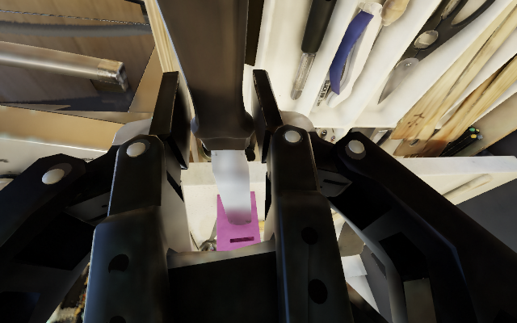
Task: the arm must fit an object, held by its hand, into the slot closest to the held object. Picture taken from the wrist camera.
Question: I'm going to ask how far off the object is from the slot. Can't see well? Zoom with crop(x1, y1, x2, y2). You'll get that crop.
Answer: crop(190, 150, 290, 250)
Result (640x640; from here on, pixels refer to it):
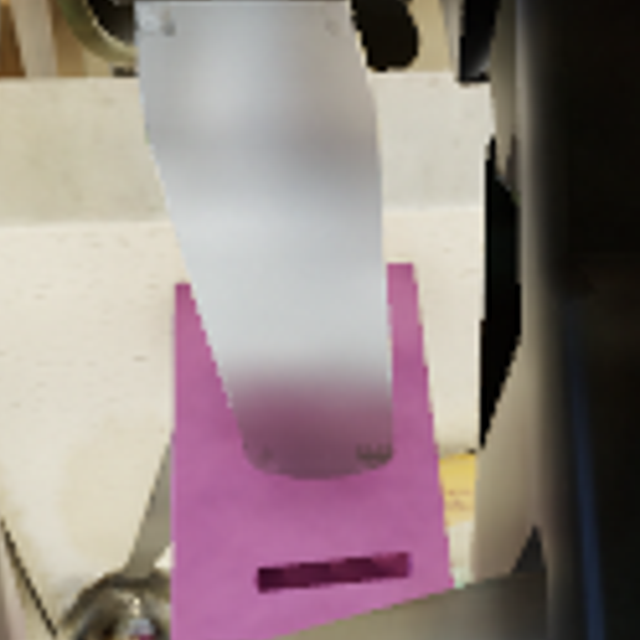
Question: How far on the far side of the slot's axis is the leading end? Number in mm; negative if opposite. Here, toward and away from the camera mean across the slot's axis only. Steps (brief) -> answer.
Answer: Leading end at (323, 475), slot at (334, 572)
Gap along the axis ≈ 19.8 mm
Pushed straight in, it lands at (325, 507)
Its miss has a component of 65.6 px away from the camera
Scale that way ≈ 5.04 px/mm
Offset = 65.6 / 5.04 = 13.0 mm
Answer: 13.0
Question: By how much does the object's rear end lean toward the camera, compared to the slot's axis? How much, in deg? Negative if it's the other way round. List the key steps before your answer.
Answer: If it were straight, the object would be seen about 18° from end-on
It's seen about 18° from end-on
Its rear end leans 18 - 18 = 0°
Answer: 0
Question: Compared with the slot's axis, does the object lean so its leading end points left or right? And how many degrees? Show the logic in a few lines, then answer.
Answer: Leading end at (323, 475)
50 mm back along its center line: (309, 374)
If it were straight, that would be at (316, 374)
The difference has a component of 6.6 px left
At about 6.24 px/mm, that's 6.6 / 6.24 = 1.1 mm
Its rear end leans asin(1.1 / 50) = 1° that way, so its leading end points right
Answer: right, 1°
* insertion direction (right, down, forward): [-0.05, 0.59, 0.81]
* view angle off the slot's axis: 14°
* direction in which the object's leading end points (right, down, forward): [-0.03, 0.59, 0.81]
